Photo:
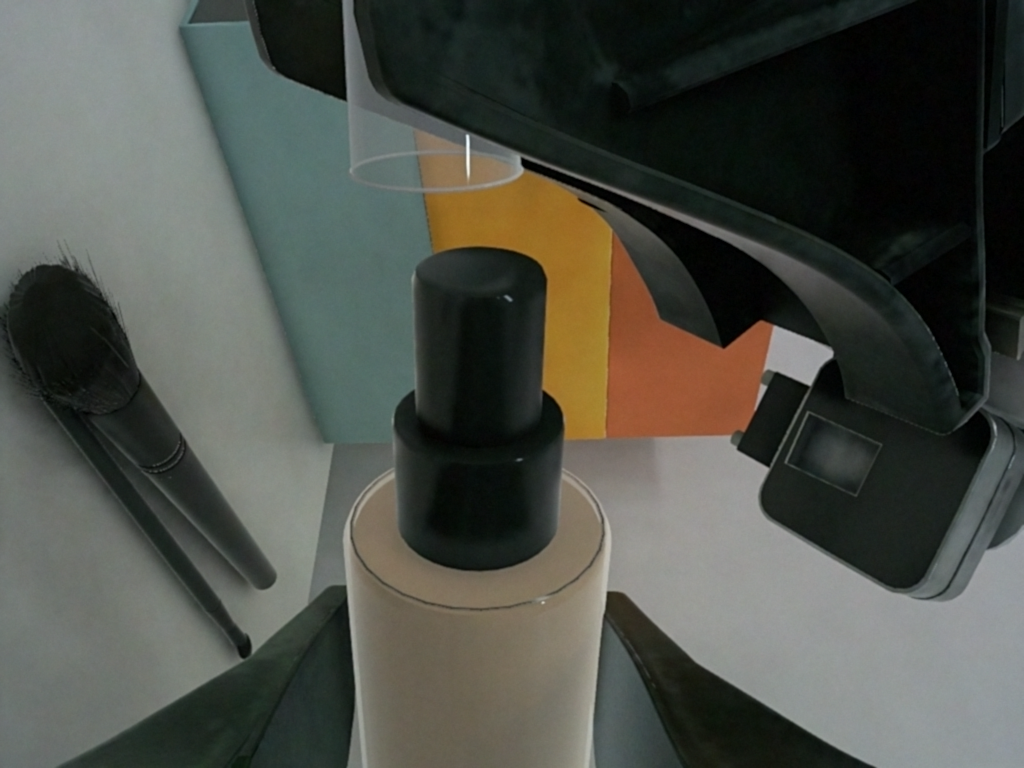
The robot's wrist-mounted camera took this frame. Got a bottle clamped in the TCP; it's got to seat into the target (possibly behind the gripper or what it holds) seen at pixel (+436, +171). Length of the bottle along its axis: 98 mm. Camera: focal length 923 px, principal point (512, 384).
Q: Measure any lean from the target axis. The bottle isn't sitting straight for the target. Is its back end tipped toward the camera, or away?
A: Away
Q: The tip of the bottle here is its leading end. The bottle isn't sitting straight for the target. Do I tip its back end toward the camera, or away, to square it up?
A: Toward
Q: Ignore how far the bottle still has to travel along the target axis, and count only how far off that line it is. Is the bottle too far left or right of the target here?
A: right
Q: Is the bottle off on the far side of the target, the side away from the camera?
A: No
